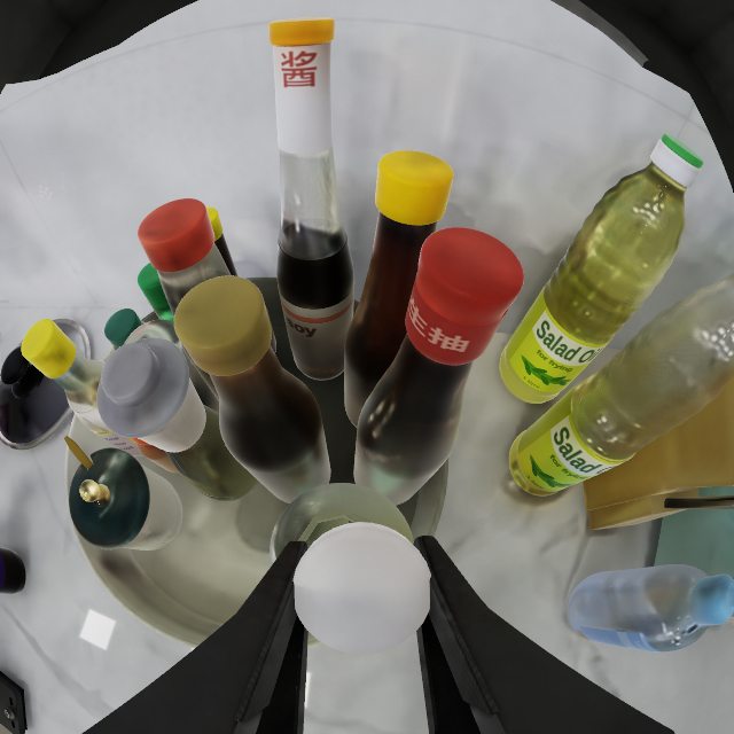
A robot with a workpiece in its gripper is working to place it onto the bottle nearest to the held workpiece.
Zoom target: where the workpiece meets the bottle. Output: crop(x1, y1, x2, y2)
crop(230, 460, 460, 690)
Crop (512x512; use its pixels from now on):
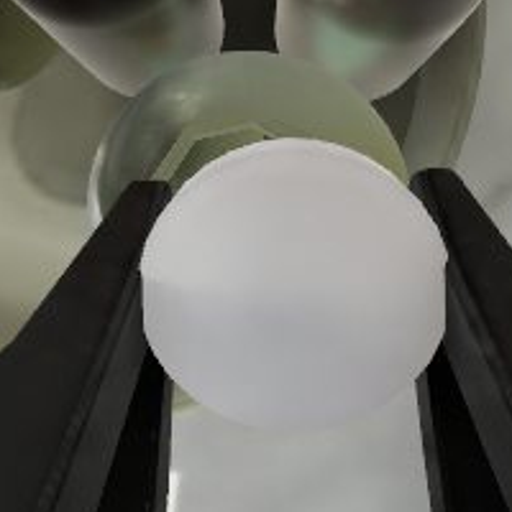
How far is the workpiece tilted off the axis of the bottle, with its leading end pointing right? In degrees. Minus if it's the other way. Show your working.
Leading end at (293, 271)
10 mm back along its center line: (295, 296)
If it were straight, that would be at (297, 277)
The difference has a component of 1.6 px left
At about 10.23 px/mm, that's 1.6 / 10.23 = 0.2 mm
Its tail end leans asin(0.2 / 10) = 1° that way, so its leading end points right
So: 1
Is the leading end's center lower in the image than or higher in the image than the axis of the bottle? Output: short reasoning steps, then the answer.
Leading end at (293, 271), bottle at (239, 200)
Gap along the axis ≈ 23.0 mm
Pushed straight on, it lands at (287, 260)
Its miss has a component of 59.1 px down in the image
Scale that way ≈ 6.89 px/mm
Offset = 59.1 / 6.89 = 8.6 mm
So: Lower
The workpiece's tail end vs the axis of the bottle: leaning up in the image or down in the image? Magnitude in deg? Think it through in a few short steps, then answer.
Leading end at (293, 271)
10 mm back along its center line: (295, 296)
If it were straight, that would be at (297, 277)
The difference has a component of 18.6 px down in the image
At about 9.52 px/mm, that's 18.6 / 9.52 = 2.0 mm
Its tail end leans asin(2.0 / 10) = 12° that way, so its leading end points up in the image
So: Down, 12 degrees
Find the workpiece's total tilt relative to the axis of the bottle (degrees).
11 degrees
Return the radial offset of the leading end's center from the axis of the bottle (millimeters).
10.8 mm
